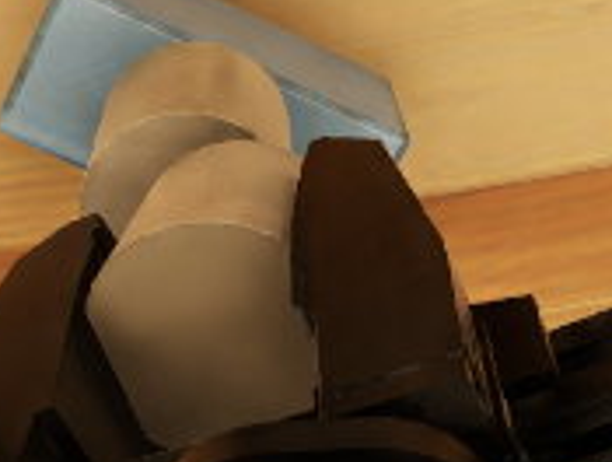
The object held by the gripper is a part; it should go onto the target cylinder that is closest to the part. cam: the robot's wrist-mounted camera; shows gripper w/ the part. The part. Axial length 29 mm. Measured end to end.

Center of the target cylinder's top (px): [187, 213]
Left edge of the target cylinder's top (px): [78, 207]
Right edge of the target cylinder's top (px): [297, 218]
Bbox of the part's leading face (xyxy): [137, 139, 359, 345]
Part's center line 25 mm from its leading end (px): [219, 330]
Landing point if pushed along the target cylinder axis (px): [247, 225]
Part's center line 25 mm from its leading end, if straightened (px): [248, 355]
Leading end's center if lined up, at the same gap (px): [185, 233]
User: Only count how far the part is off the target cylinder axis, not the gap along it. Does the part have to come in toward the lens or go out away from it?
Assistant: in
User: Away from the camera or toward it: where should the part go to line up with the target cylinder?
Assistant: Toward it
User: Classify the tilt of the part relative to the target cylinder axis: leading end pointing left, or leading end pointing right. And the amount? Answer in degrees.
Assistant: Right, 7°
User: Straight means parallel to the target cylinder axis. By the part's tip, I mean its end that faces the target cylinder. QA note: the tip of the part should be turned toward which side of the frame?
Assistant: Left
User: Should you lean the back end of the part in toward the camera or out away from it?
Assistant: away
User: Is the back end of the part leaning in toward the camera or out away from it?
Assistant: toward
